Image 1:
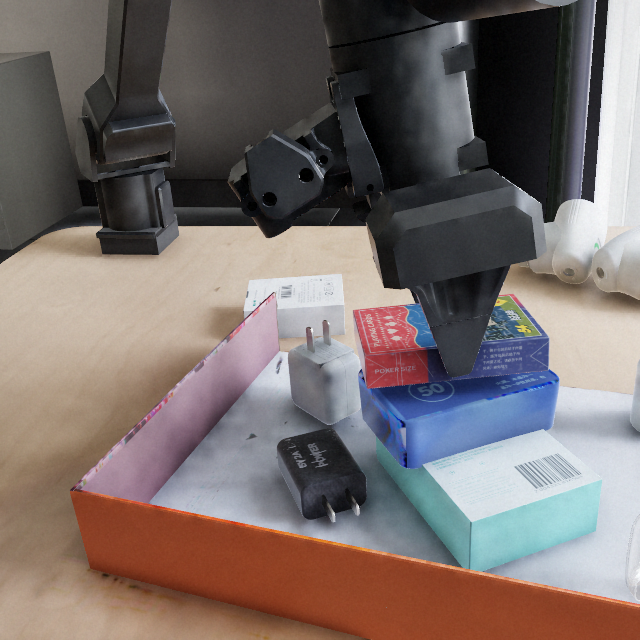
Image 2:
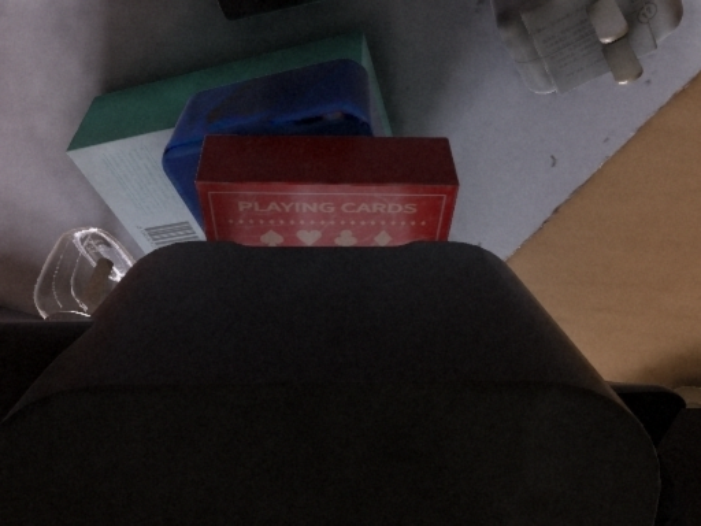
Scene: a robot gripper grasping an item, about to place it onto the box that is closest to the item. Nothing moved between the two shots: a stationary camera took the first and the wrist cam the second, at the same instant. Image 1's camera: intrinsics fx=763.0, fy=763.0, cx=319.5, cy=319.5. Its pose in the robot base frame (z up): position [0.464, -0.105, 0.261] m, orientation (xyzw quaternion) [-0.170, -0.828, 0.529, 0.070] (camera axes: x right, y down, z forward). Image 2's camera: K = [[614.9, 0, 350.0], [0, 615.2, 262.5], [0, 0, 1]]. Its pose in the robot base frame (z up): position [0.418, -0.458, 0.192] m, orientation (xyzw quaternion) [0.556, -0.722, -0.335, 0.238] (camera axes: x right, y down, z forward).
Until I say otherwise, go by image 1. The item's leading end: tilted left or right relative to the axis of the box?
Right

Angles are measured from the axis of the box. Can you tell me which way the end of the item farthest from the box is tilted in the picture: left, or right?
Left

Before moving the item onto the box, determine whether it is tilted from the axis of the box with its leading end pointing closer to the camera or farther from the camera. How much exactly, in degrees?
3 degrees closer

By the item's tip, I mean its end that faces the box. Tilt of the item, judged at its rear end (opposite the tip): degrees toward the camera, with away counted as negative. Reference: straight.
-3°

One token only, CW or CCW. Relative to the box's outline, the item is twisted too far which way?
CW

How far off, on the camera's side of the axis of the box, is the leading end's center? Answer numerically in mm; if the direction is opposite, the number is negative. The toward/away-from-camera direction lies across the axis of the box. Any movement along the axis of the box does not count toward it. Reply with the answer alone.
-5

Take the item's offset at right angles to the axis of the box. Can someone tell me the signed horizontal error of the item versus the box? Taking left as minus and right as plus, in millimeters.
-6 mm

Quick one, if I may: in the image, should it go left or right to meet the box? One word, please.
right
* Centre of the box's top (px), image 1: (456, 373)
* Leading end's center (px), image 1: (445, 354)
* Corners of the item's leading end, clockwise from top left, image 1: (354, 340), (513, 324), (549, 371), (366, 389)
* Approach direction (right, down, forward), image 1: [0.06, 0.90, 0.43]
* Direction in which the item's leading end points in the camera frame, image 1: [0.08, 0.92, 0.38]
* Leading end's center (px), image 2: (326, 259)
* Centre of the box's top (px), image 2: (308, 248)
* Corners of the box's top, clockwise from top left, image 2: (148, 153), (363, 106), (429, 320), (271, 342)
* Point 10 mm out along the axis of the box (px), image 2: (305, 272)
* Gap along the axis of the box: 8 mm
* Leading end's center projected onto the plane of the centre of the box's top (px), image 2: (328, 239)
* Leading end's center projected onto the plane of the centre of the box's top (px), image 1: (445, 368)

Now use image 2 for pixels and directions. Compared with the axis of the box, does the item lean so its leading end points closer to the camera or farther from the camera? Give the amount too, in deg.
1 degree farther
